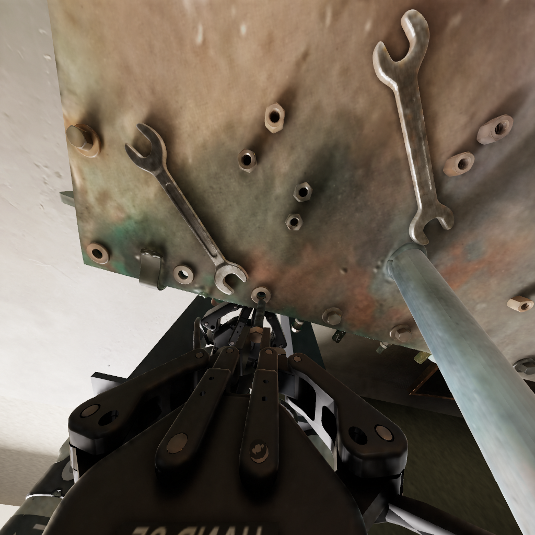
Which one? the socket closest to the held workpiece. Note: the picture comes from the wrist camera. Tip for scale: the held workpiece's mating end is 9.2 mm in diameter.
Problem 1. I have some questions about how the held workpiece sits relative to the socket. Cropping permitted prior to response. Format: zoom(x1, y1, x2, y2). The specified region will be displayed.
zoom(220, 260, 320, 360)
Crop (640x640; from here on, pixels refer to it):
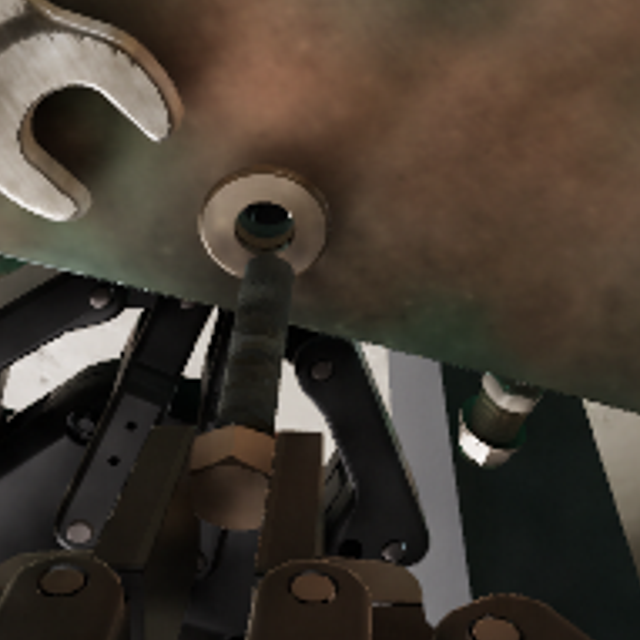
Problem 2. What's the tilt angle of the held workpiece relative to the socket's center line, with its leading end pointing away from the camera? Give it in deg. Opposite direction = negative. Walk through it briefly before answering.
If it were straight, the held workpiece would be seen about 33° from end-on
It's seen about 43° from end-on
Its tail end leans 43 - 33 = 10° away from the camera, so its leading end points toward the camera
Answer: -10
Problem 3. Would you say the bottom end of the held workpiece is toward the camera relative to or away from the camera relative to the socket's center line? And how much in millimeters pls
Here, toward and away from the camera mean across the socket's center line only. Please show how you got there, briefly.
Leading end at (269, 270), socket at (264, 228)
Gap along the axis ≈ 2.9 mm
Pushed straight in, it lands at (270, 261)
Its miss has a component of 31.9 px away from the camera
Scale that way ≈ 4.78 px/mm
Offset = 31.9 / 4.78 = 6.7 mm
Answer: Away, 6.7 mm
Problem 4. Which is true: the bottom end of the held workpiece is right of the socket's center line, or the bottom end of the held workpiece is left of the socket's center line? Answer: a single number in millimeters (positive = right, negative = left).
1.9
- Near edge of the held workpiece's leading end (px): (272, 251)
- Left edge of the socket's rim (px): (233, 224)
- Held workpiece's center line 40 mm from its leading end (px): (239, 459)
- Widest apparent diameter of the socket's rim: 62 px
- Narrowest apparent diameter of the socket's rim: 54 px
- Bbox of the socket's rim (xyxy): [233, 201, 295, 255]
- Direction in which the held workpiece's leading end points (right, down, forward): [0.08, -0.51, 0.86]
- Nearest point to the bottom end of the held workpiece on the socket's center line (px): (263, 237)
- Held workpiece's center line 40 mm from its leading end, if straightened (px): (250, 427)
